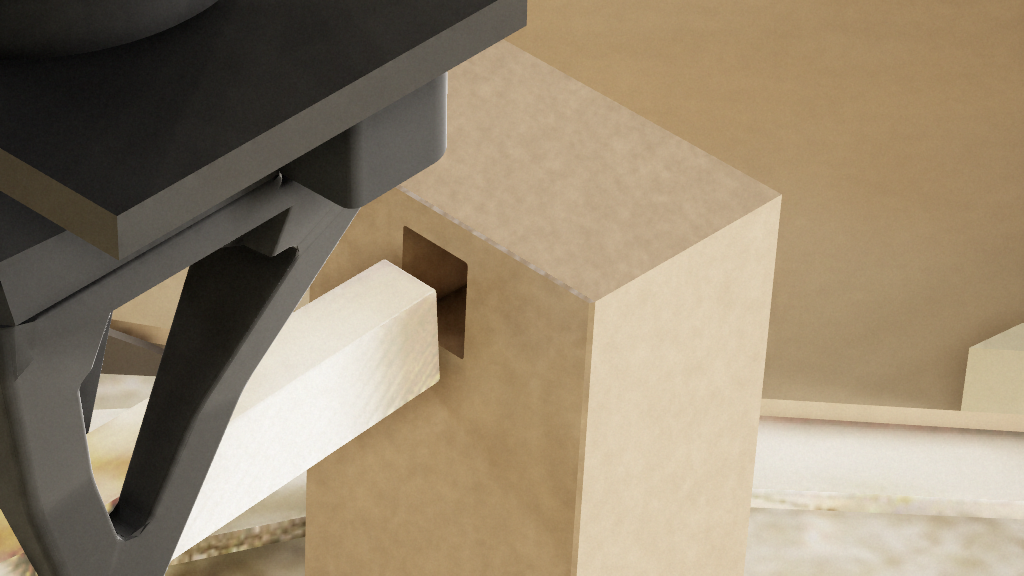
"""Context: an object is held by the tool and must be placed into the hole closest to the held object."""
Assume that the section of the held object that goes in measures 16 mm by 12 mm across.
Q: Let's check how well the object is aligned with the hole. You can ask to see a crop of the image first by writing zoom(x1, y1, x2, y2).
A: zoom(220, 110, 580, 470)
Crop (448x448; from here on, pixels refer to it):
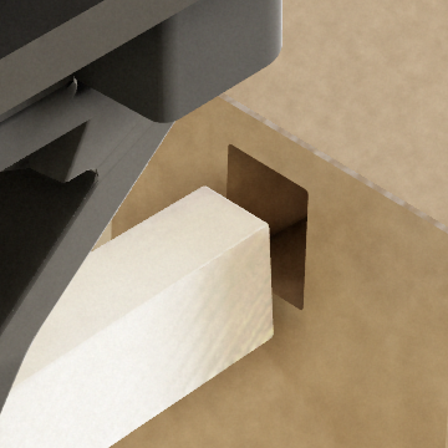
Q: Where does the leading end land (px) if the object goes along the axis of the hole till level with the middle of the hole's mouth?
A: [251, 254]
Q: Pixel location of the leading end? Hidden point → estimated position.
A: [242, 259]
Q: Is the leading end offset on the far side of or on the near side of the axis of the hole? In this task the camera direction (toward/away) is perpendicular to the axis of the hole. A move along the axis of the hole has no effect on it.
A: Far side
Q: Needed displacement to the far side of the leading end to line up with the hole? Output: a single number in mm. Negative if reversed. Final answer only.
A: -5.0
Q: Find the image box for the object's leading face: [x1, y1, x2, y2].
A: [205, 183, 278, 335]
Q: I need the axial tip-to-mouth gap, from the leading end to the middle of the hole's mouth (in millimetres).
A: 1.5
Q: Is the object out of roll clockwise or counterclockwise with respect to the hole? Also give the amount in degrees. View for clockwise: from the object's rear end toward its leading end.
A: 3 degrees counterclockwise
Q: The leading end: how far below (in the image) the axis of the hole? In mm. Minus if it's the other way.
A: 1.9
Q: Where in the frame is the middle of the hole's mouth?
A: [265, 227]
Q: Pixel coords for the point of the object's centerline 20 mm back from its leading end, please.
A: [115, 336]
